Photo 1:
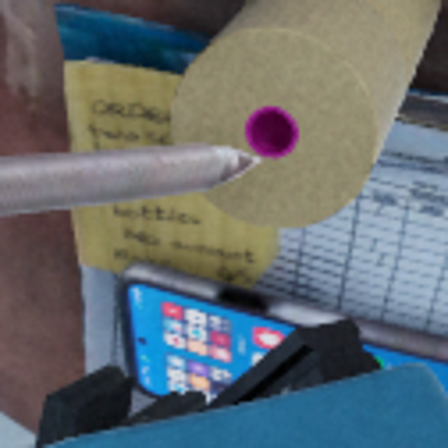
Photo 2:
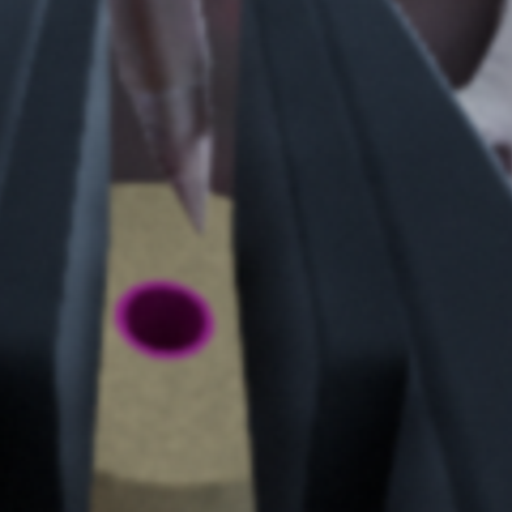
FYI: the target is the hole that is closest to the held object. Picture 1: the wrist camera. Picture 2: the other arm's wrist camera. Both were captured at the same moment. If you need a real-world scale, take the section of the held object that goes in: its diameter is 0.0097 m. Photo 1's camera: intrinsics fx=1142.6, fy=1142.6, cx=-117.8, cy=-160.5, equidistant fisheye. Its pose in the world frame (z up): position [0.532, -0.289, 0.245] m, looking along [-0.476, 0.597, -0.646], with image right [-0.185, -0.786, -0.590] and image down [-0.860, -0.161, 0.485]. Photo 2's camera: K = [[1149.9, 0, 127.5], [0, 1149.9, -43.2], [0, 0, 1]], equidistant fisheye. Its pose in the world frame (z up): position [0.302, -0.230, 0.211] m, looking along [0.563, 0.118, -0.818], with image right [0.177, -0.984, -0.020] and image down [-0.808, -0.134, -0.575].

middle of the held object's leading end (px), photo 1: (259, 160)
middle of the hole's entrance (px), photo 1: (271, 132)
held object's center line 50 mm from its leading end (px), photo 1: (104, 176)
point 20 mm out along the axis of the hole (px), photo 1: (246, 167)
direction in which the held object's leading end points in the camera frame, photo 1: [0.79, 0.14, 0.59]
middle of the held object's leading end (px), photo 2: (200, 231)
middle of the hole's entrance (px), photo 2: (164, 319)
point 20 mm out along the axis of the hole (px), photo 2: (190, 213)
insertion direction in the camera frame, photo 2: [-0.12, 0.82, 0.56]
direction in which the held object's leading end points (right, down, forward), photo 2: [0.20, 0.93, 0.29]
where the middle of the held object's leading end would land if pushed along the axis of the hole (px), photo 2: (178, 317)
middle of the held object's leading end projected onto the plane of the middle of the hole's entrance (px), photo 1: (279, 131)
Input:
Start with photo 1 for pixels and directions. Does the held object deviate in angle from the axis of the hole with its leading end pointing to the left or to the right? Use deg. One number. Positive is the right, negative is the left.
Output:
20
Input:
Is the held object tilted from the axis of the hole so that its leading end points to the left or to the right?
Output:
right
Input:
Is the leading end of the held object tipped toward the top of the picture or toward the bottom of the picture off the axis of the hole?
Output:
down
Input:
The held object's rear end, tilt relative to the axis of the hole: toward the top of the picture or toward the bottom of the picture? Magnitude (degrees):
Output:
up, 14°
